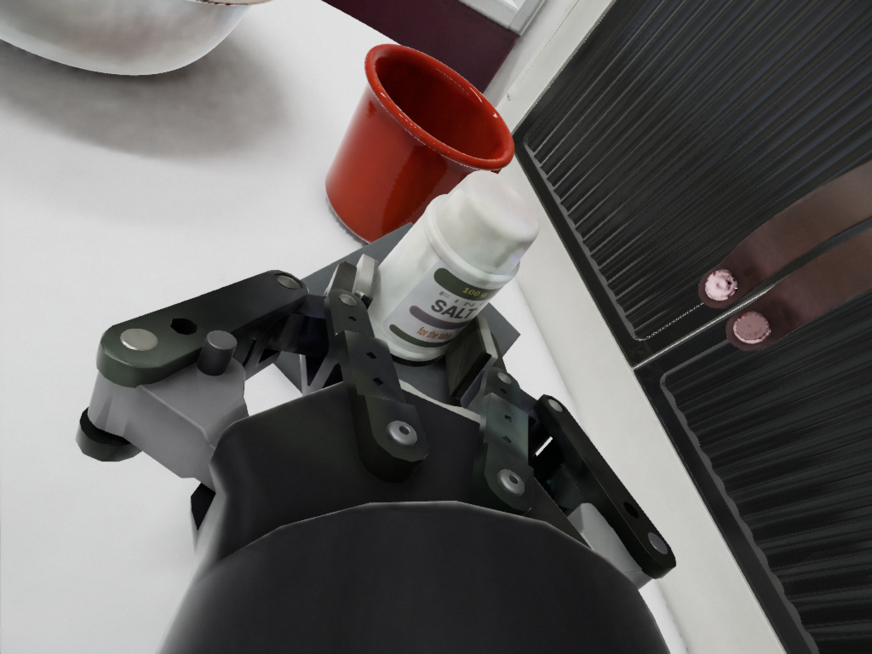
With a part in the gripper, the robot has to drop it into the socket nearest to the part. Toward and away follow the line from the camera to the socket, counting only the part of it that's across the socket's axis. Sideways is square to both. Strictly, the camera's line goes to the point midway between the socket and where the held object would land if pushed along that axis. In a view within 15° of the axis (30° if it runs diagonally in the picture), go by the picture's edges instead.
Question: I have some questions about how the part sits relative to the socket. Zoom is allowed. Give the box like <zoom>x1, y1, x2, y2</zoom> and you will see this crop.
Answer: <zoom>310, 100, 600, 390</zoom>
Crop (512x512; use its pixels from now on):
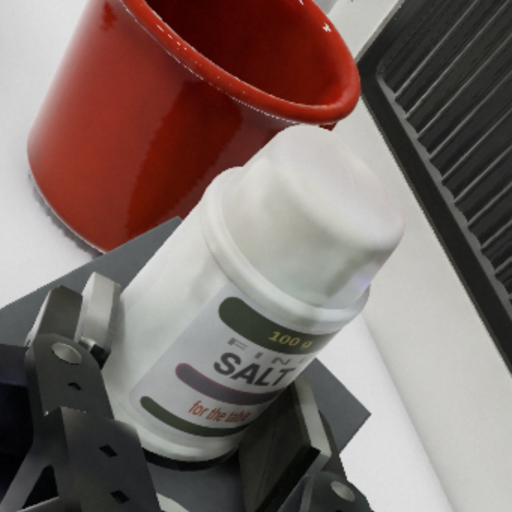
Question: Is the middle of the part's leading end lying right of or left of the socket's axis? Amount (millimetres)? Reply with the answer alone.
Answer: left, 0.6 mm
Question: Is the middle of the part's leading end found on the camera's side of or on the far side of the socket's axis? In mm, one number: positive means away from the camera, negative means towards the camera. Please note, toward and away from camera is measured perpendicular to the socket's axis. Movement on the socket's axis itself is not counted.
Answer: 0.0
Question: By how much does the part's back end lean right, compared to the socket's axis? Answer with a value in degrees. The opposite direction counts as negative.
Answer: 0
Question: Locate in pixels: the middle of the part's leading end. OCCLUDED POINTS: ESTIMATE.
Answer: [168, 379]
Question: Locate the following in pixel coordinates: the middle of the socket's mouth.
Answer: [165, 386]
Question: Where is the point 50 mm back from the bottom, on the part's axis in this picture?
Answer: [288, 240]
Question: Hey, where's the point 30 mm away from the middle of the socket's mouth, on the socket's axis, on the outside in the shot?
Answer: [230, 310]
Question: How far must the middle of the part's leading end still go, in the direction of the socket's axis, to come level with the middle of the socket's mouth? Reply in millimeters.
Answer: 2.4 mm
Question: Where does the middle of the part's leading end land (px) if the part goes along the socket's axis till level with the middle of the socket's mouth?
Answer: [163, 385]
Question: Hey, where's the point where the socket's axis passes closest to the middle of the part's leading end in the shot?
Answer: [170, 381]
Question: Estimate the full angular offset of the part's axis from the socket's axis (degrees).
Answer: 1°
